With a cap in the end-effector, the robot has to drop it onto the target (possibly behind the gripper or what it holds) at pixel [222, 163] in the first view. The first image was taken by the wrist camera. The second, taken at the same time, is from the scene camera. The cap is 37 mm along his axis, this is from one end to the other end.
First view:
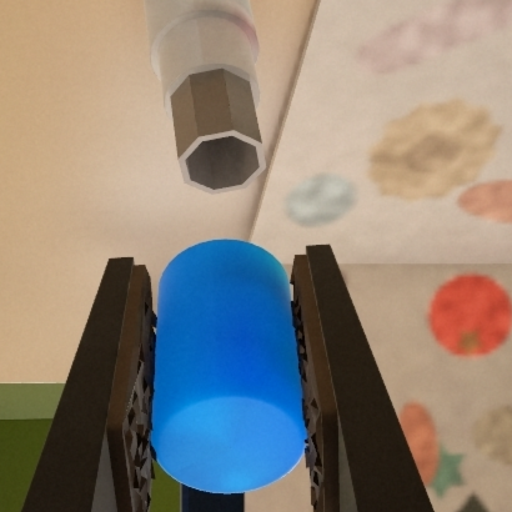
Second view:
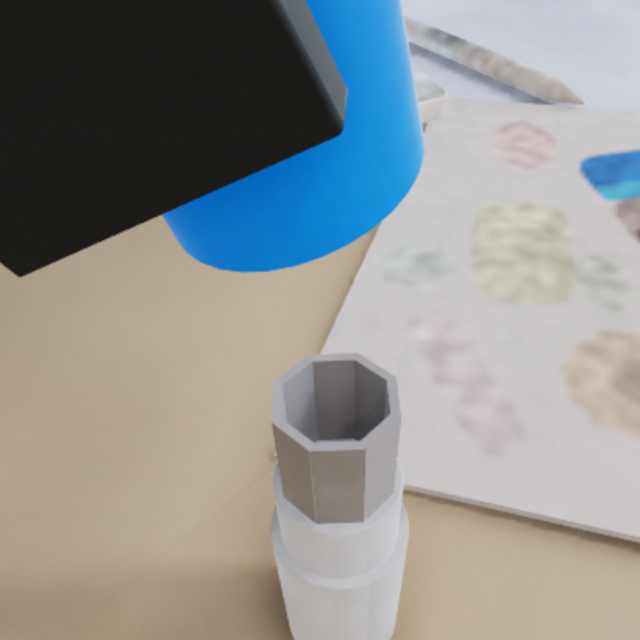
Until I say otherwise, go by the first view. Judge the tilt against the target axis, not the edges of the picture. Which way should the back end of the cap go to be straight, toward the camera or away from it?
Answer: Away from the camera, by 14°.

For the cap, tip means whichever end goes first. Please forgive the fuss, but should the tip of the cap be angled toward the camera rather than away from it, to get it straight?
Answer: Yes

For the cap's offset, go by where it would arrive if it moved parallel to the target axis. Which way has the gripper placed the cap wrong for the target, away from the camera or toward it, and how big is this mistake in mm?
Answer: Toward the camera, 3 mm.

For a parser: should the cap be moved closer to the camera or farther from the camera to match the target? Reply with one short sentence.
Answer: It should be moved farther from the camera.

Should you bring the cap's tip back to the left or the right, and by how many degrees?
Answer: The left, 4°
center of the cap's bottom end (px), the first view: [224, 290]
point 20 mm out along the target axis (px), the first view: [234, 236]
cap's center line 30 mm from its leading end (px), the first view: [228, 411]
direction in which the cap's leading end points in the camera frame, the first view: [-0.05, -0.60, 0.80]
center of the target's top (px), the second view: [335, 399]
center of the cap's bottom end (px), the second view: [293, 179]
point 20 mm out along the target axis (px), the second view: [331, 284]
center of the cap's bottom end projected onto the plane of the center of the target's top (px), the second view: [312, 419]
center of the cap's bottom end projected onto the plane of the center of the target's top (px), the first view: [204, 156]
